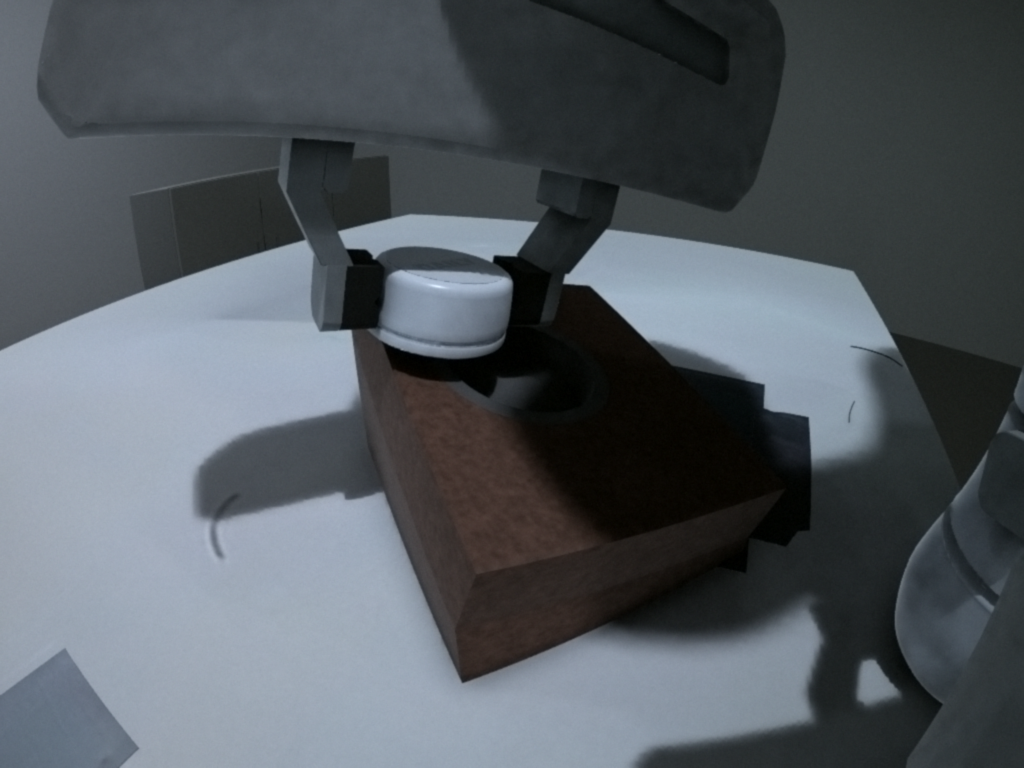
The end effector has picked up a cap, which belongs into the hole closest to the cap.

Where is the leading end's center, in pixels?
(434, 327)
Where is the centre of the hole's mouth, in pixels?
(520, 361)
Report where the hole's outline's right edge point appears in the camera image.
(594, 381)
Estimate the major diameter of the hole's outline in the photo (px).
156 px
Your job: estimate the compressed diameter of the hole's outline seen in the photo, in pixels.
81 px
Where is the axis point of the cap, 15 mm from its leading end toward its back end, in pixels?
(442, 276)
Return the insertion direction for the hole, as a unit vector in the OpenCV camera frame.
[-0.25, 0.80, 0.55]
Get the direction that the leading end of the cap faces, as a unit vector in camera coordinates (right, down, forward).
[-0.21, 0.87, 0.45]
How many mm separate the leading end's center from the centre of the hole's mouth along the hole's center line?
5.4 mm
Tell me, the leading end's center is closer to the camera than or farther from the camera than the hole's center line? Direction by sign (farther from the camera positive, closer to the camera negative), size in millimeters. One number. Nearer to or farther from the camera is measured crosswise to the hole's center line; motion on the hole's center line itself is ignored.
-2.7
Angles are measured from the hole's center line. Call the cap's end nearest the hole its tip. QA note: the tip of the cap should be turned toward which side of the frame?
Left
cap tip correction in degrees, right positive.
-3
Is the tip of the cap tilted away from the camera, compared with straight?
No
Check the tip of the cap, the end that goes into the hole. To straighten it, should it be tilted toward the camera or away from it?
Away from it
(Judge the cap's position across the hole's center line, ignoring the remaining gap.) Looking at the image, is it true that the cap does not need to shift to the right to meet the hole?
No
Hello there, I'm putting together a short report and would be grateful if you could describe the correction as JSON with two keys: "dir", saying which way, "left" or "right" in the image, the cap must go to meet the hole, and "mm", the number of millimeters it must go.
{"dir": "right", "mm": 26.7}
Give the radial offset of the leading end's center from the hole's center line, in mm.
26.8 mm
